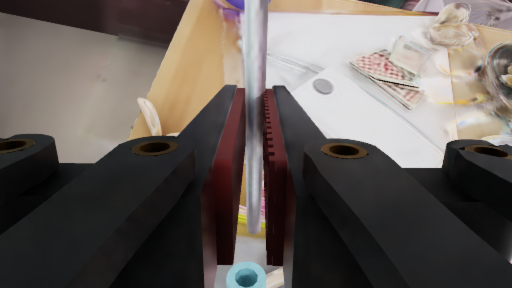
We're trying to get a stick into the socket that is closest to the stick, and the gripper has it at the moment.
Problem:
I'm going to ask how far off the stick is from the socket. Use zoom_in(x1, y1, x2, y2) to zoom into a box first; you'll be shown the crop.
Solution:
zoom_in(180, 108, 360, 288)
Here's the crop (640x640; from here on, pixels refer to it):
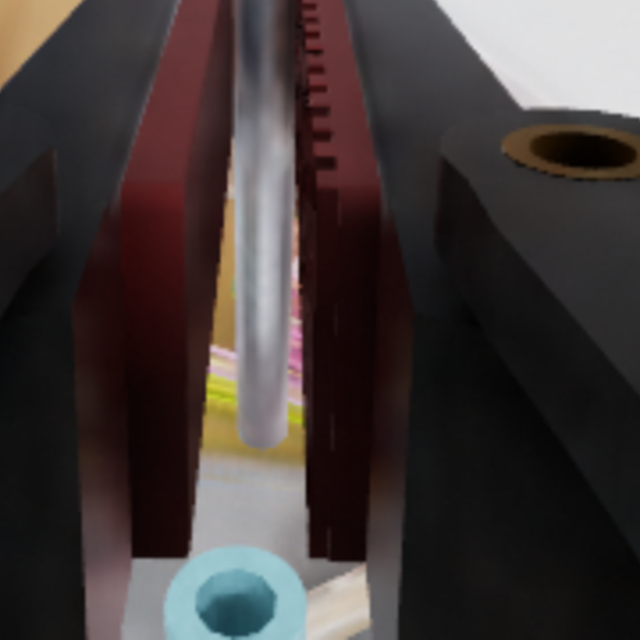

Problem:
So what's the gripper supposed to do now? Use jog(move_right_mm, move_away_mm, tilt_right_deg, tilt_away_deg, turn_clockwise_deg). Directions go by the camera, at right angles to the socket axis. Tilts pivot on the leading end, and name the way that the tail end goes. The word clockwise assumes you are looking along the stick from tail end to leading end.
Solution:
jog(-3.8, -7.4, 0, 8, 0)
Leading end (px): [262, 429]
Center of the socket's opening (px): [235, 602]
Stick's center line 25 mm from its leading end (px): [263, 305]
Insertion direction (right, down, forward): [0.00, 0.85, 0.53]
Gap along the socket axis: 26.7 mm
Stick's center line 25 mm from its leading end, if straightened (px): [262, 285]
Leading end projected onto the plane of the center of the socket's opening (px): [262, 559]
